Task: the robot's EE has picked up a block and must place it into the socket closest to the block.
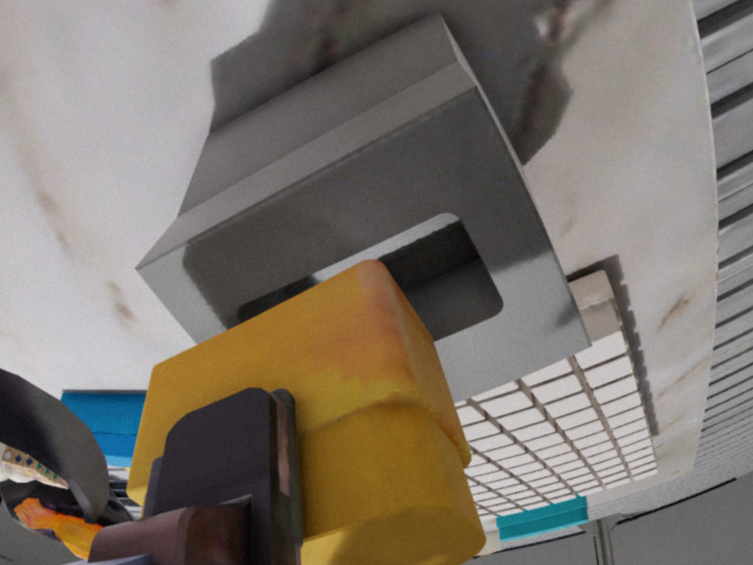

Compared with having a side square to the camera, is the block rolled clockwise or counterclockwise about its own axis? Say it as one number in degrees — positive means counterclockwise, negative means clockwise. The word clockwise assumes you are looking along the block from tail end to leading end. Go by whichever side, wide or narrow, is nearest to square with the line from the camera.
32
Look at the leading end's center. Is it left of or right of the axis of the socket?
left
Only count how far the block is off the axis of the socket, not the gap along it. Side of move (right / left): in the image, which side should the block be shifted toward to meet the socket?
Right
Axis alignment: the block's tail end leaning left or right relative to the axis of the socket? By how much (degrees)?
12° right
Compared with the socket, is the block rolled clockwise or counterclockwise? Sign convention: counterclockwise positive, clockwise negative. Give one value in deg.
-1
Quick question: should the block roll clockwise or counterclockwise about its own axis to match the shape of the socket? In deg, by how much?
1° counterclockwise
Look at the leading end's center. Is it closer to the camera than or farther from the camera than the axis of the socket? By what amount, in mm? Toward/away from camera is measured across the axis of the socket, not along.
5 mm farther
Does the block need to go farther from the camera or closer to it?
Closer to the camera, by 5 mm.
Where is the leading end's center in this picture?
[289, 361]
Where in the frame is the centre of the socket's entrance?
[366, 313]
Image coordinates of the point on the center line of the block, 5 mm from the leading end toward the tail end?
[289, 375]
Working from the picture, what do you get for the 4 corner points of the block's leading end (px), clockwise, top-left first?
[145, 368], [376, 251], [436, 343], [225, 437]
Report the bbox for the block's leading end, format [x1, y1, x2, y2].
[145, 251, 436, 437]
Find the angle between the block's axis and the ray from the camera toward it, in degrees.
44
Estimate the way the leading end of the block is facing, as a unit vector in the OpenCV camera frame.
[-0.08, -0.38, 0.92]
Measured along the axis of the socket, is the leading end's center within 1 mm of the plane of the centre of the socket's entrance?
no
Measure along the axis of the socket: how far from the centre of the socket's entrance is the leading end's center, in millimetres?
18 mm
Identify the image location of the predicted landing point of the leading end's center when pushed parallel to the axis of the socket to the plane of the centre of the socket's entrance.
[301, 316]
